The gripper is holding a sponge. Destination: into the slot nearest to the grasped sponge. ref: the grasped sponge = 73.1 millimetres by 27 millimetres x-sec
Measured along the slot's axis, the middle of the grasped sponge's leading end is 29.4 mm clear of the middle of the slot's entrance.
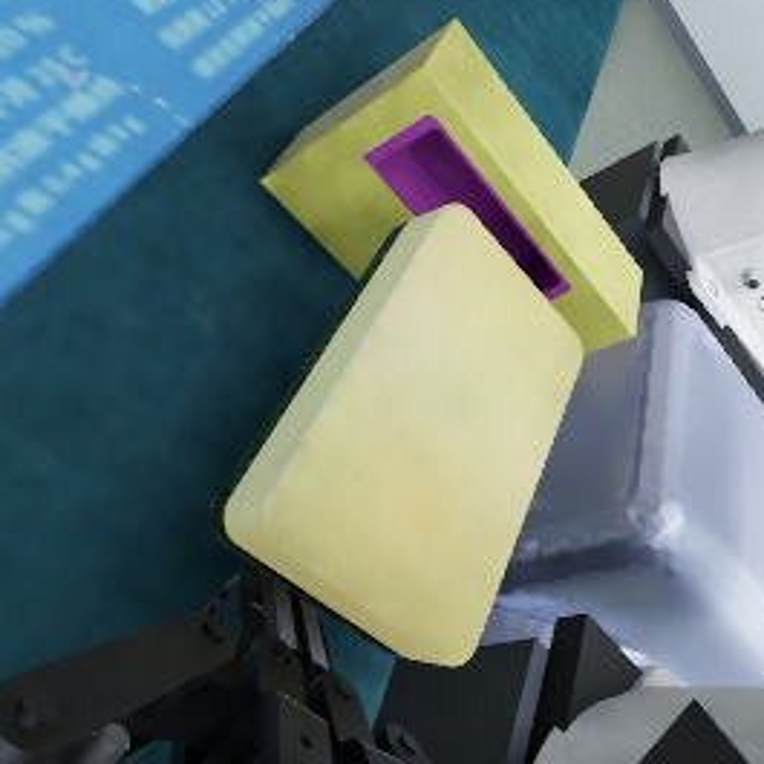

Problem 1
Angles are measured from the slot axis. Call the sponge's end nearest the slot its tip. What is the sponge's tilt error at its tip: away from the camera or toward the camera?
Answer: The tip is off by 11° toward the camera.

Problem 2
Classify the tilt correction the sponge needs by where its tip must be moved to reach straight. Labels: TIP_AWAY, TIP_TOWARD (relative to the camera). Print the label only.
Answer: TIP_AWAY

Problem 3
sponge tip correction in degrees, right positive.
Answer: -6

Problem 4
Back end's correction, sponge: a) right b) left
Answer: a
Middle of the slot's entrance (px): (472, 225)
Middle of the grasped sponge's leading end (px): (498, 282)
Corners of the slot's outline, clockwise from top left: (374, 164), (436, 125), (563, 283), (502, 309)
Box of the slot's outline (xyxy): [374, 125, 563, 309]
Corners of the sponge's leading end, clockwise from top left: (407, 222), (464, 198), (585, 340), (526, 352)
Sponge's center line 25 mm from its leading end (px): (470, 340)
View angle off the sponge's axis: 52°
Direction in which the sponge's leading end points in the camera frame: [0.35, -0.73, 0.59]
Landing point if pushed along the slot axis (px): (515, 231)
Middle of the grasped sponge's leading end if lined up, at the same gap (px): (451, 276)
